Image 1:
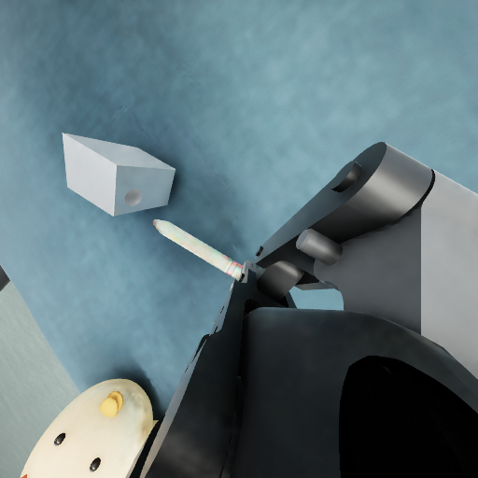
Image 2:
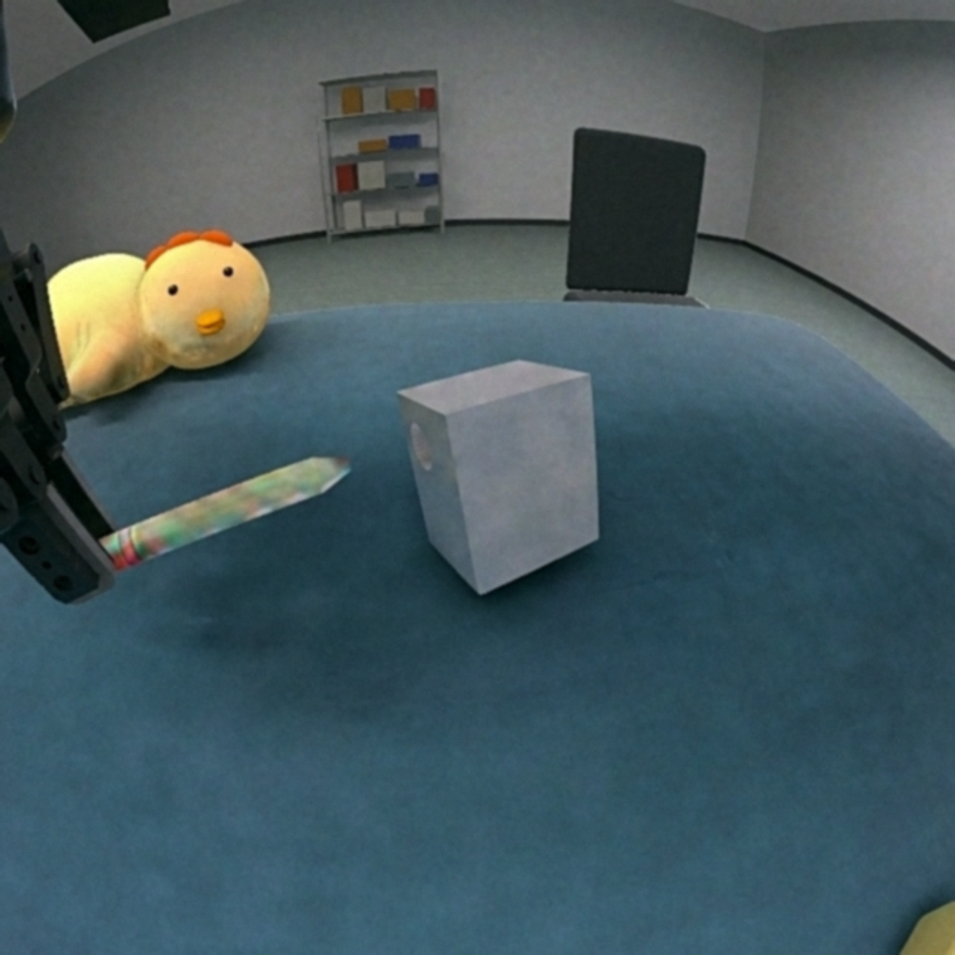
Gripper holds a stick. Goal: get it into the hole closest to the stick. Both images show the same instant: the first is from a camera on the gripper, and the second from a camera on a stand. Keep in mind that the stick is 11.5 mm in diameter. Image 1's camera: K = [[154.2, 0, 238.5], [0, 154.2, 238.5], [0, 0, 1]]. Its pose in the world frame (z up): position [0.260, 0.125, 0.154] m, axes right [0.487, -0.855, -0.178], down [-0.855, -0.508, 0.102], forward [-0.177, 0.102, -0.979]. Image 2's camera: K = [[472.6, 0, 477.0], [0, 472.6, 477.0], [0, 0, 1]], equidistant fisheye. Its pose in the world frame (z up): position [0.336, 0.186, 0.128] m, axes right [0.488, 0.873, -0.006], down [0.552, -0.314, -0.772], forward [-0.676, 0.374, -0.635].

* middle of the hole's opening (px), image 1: (134, 197)
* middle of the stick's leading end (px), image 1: (154, 221)
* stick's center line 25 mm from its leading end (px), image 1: (179, 236)
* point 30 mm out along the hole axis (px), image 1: (163, 215)
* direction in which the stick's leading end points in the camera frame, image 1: [-0.86, -0.50, 0.08]
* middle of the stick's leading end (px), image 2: (349, 463)
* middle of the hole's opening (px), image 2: (420, 446)
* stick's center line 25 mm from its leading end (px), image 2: (275, 490)
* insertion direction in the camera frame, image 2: [0.87, -0.31, 0.37]
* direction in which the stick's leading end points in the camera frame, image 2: [0.87, -0.33, 0.36]
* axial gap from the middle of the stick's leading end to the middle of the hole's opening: 21 mm
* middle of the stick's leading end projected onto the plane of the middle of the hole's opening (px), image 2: (410, 444)
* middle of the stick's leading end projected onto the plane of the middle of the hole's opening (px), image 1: (134, 209)
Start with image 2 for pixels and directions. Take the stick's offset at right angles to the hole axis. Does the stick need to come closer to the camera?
Yes.
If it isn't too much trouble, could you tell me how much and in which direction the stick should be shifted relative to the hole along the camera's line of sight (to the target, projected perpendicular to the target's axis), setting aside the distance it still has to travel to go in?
11 mm toward the camera
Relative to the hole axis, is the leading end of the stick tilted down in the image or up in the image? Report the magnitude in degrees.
1 degree up
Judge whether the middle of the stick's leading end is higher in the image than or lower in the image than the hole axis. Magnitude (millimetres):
2 mm higher
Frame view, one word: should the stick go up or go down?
down
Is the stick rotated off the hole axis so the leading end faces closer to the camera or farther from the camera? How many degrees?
1 degree closer
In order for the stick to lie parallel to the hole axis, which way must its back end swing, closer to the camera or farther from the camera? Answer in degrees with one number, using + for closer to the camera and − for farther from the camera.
1
